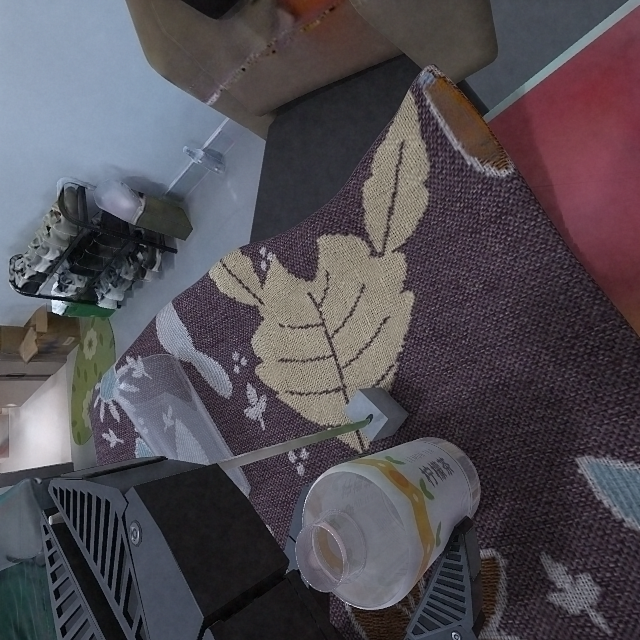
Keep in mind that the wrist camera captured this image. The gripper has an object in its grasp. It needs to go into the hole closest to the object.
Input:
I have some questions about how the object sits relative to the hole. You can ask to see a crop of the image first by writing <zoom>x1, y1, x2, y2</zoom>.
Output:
<zoom>300, 370, 400, 470</zoom>
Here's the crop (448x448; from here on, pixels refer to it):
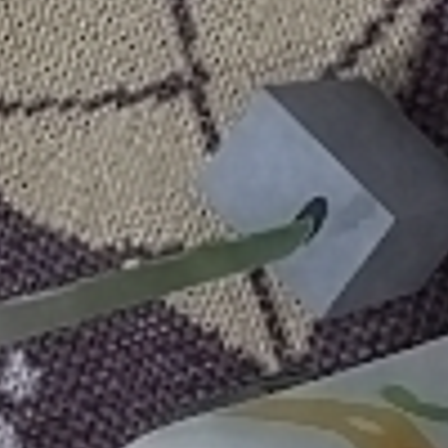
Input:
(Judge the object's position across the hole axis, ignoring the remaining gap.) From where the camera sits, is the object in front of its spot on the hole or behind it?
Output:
in front
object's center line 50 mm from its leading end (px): (125, 291)
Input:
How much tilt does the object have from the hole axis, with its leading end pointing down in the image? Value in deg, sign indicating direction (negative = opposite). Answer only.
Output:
-2
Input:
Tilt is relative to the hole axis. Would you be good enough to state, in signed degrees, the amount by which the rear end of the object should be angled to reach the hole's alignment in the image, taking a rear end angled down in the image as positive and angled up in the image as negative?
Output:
-2°
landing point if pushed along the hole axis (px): (326, 232)
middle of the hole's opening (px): (307, 222)
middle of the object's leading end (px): (298, 238)
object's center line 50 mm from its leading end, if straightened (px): (121, 278)
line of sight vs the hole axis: 30°
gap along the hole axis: 0.009 m
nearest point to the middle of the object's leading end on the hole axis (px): (280, 228)
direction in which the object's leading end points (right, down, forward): [0.58, 0.08, 0.81]
